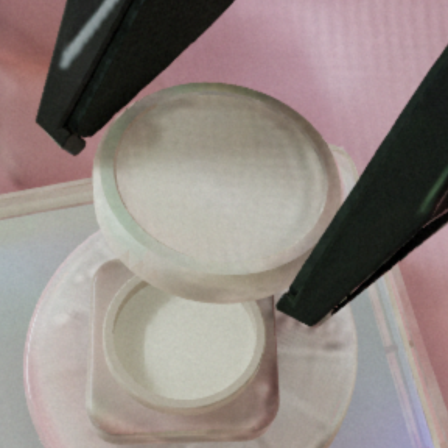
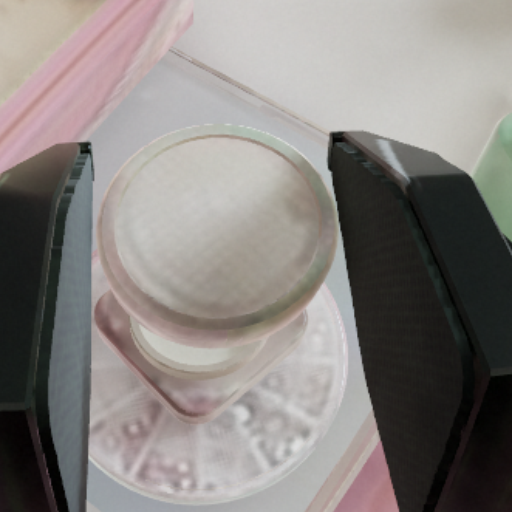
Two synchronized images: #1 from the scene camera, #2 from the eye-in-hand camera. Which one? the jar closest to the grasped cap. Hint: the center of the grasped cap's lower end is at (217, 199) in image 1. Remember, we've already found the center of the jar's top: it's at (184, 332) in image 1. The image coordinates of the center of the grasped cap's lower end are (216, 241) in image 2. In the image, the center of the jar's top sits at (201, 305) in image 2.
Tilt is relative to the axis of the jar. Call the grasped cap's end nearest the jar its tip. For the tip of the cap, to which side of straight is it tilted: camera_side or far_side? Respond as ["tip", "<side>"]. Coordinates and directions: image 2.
["tip", "far_side"]

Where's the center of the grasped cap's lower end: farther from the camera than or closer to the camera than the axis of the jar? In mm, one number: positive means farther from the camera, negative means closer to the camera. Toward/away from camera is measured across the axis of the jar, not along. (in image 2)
-5.9

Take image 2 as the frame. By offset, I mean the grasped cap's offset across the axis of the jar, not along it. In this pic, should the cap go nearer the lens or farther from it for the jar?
Farther
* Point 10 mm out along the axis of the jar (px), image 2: (203, 282)
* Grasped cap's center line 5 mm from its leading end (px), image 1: (221, 178)
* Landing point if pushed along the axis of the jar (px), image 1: (205, 301)
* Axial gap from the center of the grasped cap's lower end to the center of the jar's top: 36.2 mm
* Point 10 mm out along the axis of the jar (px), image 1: (186, 309)
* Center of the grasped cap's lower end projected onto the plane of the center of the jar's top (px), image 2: (207, 337)
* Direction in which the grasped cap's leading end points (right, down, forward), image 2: [-0.02, 0.48, 0.88]
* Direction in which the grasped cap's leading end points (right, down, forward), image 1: [-0.22, 0.55, 0.80]
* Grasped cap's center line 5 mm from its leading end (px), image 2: (218, 227)

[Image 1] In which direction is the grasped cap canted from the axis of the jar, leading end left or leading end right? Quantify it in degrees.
3° left
